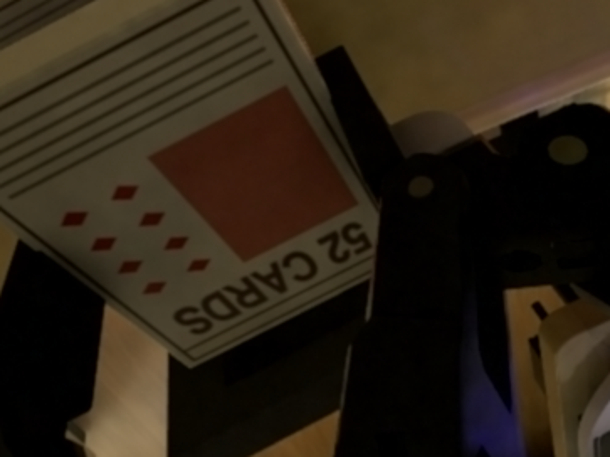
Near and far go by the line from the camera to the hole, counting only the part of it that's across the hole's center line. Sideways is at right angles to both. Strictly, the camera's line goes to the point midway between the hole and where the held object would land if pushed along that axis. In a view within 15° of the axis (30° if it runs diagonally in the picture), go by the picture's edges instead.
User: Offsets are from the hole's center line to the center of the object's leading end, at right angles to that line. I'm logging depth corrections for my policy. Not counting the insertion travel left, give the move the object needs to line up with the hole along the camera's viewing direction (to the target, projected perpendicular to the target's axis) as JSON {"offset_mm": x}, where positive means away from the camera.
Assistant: {"offset_mm": 5.4}
